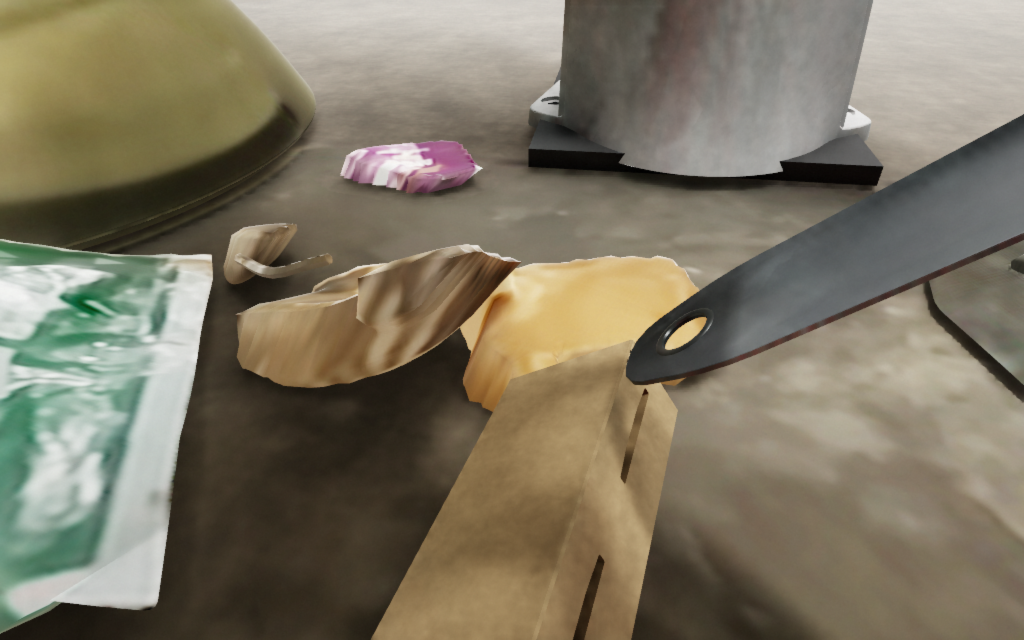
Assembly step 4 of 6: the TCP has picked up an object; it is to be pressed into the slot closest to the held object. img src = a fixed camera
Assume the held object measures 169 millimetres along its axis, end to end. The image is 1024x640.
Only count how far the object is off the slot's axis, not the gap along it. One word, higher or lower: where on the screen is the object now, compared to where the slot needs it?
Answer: higher

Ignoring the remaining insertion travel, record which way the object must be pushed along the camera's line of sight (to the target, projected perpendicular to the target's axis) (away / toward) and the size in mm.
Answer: Away, 5.3 mm

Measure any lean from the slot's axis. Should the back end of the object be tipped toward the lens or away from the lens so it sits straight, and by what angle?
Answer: Away from the lens, 4°

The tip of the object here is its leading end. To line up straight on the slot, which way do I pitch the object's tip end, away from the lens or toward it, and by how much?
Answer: Toward the lens, 4°

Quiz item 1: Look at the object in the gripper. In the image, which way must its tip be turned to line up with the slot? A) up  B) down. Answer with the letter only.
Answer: A

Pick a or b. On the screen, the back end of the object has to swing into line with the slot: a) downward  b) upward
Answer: a

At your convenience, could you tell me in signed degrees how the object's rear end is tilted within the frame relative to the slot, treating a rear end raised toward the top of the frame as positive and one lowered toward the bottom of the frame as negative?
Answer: +7°
